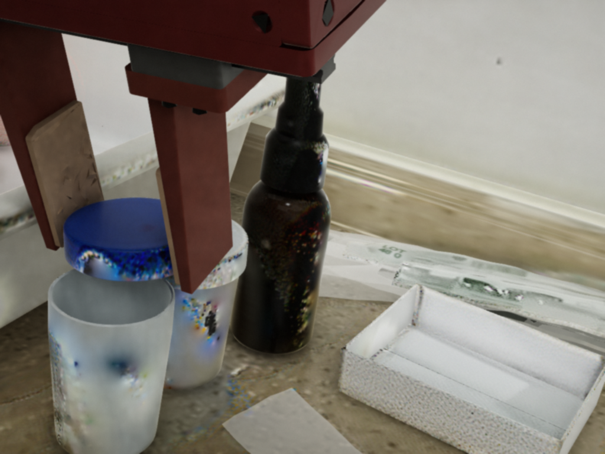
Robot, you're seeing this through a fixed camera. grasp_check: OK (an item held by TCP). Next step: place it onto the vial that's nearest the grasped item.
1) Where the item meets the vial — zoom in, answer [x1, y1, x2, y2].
[40, 110, 340, 410]
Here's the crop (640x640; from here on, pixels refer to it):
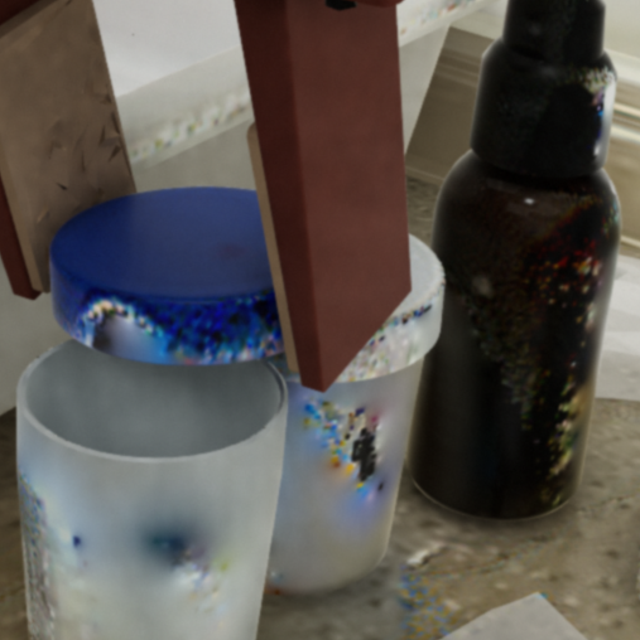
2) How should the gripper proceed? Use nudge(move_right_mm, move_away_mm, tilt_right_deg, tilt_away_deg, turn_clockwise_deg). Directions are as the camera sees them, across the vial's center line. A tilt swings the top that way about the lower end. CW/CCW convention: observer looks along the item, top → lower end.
nudge(-5.7, -7.9, 4, -2, 0)
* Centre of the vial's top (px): (154, 388)
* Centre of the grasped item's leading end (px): (201, 300)
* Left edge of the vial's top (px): (15, 383)
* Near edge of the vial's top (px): (149, 461)
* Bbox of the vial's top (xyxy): [16, 324, 289, 460]
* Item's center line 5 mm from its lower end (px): (200, 267)
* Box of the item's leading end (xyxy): [51, 242, 345, 366]
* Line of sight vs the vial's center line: 59°
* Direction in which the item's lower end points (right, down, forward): [-0.06, 0.91, 0.40]
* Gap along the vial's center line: 9.8 mm
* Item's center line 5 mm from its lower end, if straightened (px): (202, 268)
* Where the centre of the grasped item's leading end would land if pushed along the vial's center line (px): (197, 361)
